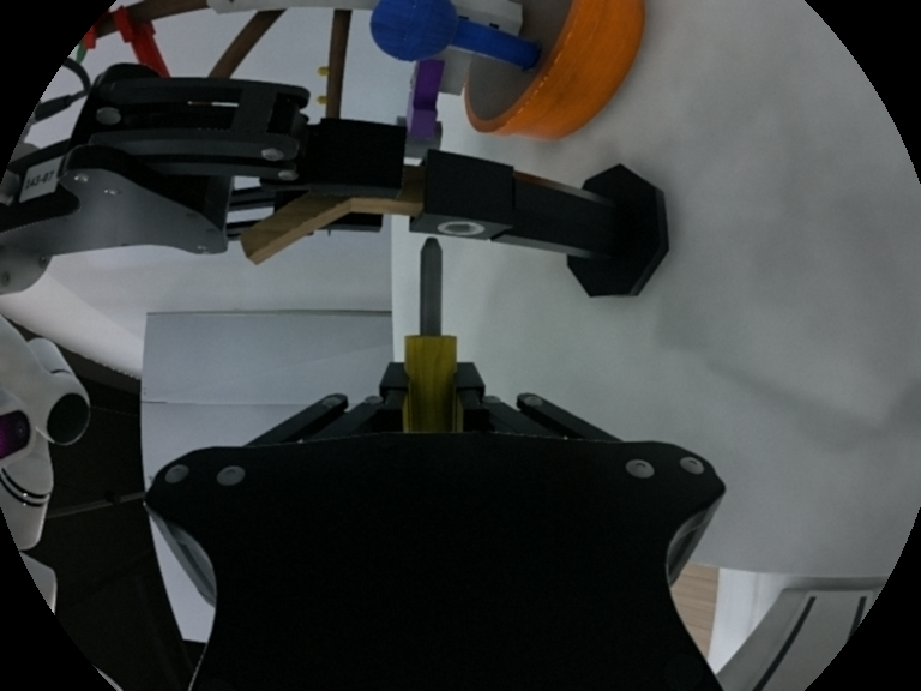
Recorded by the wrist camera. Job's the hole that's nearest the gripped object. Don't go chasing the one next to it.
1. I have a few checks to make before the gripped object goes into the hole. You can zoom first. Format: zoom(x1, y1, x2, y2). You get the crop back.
zoom(330, 180, 510, 360)
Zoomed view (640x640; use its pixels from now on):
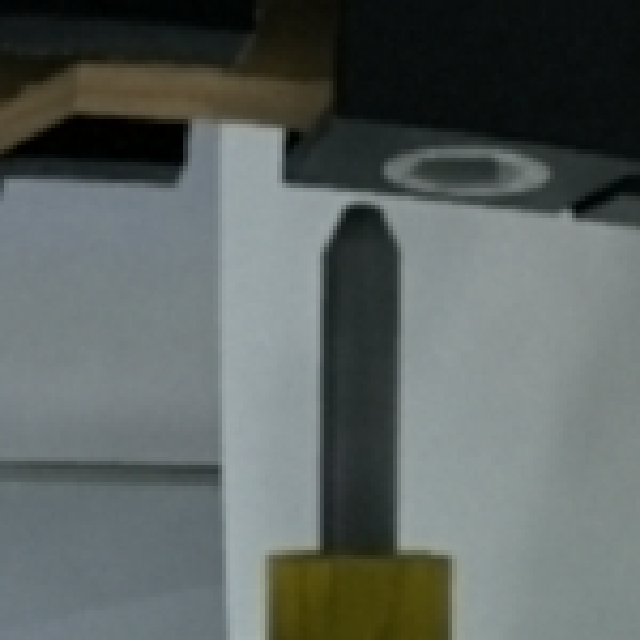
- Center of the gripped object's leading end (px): [362, 205]
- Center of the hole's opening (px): [466, 172]
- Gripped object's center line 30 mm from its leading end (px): [357, 576]
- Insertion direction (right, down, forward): [0.03, -1.00, -0.06]
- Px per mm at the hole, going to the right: 11.9
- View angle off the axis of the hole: 73.4°
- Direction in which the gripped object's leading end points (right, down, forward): [0.01, -1.00, -0.08]
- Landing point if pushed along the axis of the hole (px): [364, 157]
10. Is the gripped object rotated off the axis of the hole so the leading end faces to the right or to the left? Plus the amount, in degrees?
Left, 1.0°
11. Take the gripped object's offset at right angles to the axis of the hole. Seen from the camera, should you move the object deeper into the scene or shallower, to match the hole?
Deeper
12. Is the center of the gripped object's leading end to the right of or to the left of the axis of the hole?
Left
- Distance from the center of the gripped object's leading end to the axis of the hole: 9 mm
